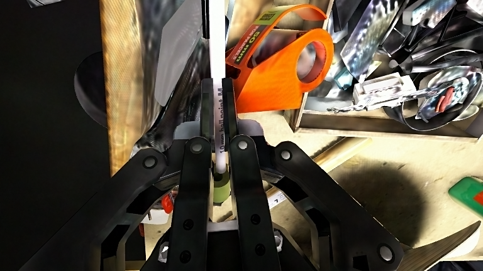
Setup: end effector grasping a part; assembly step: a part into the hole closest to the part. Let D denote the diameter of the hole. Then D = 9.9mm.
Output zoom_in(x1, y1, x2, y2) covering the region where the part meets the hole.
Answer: zoom_in(180, 130, 280, 230)
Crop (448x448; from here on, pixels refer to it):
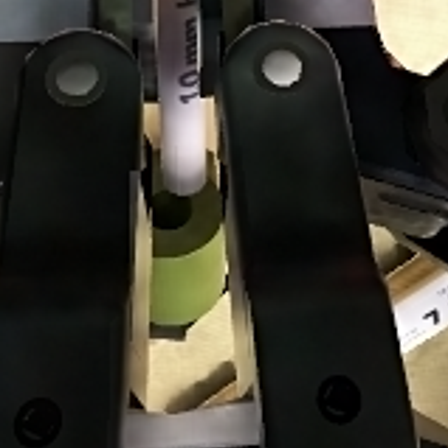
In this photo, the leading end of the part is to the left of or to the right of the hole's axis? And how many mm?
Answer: 3.4 mm right
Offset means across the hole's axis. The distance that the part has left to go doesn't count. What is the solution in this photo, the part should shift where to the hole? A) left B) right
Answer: A
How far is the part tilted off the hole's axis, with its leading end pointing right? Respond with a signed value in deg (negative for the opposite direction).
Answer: -0.9
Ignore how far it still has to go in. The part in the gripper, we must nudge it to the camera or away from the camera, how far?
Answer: Away from the camera, 3.6 mm.
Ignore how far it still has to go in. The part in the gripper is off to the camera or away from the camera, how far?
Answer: To the camera, 3.6 mm.
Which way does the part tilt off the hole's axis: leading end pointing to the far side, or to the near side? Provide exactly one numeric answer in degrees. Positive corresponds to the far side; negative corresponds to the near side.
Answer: -3.7
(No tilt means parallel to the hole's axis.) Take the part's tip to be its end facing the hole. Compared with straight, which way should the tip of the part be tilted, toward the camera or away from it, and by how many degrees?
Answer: Away from the camera, 3.7°
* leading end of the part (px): [184, 179]
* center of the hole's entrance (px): [168, 209]
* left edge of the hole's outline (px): [144, 211]
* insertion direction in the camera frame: [-0.04, 0.73, 0.68]
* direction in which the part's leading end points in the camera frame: [-0.05, 0.78, 0.63]
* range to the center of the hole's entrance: 17.4 cm
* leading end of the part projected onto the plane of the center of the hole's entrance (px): [187, 222]
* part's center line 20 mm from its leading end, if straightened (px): [180, 110]
